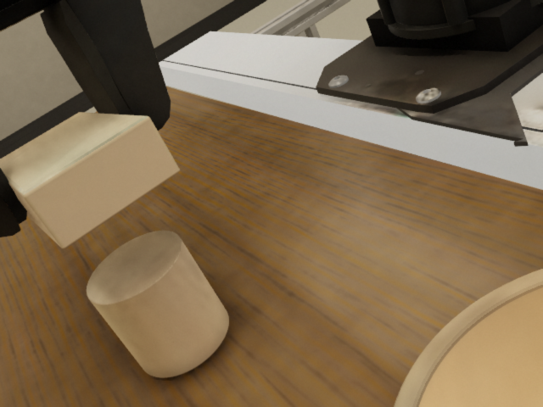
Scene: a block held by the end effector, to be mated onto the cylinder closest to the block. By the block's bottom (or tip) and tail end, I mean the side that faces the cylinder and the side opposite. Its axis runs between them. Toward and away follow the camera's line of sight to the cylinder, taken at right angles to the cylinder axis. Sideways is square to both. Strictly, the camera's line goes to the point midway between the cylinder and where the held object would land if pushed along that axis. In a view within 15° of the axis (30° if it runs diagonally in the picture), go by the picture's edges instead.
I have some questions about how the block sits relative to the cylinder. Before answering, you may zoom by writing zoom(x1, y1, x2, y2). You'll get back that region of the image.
zoom(0, 70, 260, 330)
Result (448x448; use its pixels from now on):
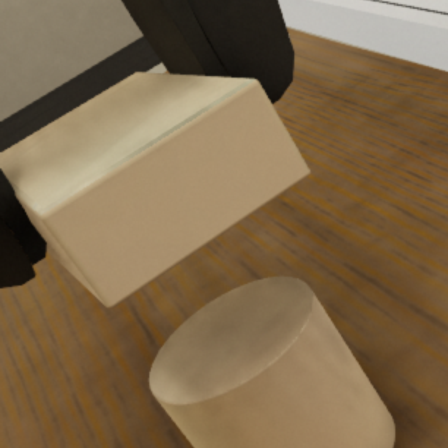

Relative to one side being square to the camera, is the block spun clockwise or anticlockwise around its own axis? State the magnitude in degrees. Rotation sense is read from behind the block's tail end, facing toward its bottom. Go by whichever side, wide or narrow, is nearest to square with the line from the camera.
anticlockwise, 8°

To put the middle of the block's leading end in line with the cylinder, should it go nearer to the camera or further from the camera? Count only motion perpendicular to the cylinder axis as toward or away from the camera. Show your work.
Bottom at (153, 209), cylinder at (229, 335)
Gap along the axis ≈ 23.8 mm
Pushed straight on, it lands at (234, 327)
Its miss has a component of 3.7 px further from the camera
Scale that way ≈ 2.83 px/mm
Offset = 3.7 / 2.83 = 1.3 mm
=> nearer

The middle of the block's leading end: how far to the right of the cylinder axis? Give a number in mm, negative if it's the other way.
1.3

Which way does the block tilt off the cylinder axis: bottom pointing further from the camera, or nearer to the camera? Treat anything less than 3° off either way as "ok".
nearer

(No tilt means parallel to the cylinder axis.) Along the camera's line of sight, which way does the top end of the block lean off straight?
Away from the camera

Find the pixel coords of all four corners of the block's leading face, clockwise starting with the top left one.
(31, 236), (183, 140), (313, 173), (109, 312)

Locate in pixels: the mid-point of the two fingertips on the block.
(135, 185)

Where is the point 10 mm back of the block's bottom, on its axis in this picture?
(116, 152)

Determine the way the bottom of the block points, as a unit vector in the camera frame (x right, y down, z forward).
[0.43, 0.81, 0.39]

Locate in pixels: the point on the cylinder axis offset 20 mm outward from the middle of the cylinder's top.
(161, 236)

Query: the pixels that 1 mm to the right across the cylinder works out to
6.5

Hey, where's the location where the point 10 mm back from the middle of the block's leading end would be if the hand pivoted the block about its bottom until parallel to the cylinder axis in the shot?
(116, 154)
